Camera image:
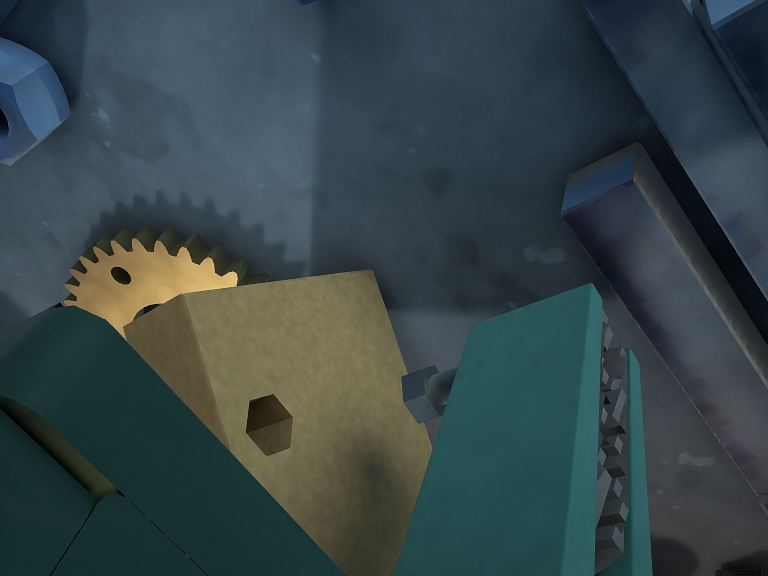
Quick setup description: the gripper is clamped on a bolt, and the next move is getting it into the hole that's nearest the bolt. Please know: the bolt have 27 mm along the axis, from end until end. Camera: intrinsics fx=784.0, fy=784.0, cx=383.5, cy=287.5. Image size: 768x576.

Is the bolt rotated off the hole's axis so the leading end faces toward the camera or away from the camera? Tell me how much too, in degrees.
toward, 11.4 degrees

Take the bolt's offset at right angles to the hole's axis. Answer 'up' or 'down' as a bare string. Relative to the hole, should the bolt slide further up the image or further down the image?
up

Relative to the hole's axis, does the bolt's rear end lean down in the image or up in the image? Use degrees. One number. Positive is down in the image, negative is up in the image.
-1.7

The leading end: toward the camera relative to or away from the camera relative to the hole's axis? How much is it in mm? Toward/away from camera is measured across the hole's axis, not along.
away, 14.2 mm

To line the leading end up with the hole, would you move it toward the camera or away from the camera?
toward
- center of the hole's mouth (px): (270, 424)
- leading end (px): (415, 398)
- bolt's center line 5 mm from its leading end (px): (437, 390)
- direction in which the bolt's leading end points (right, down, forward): [-0.82, 0.37, 0.44]
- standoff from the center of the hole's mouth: 27.4 mm
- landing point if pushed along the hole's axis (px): (323, 427)
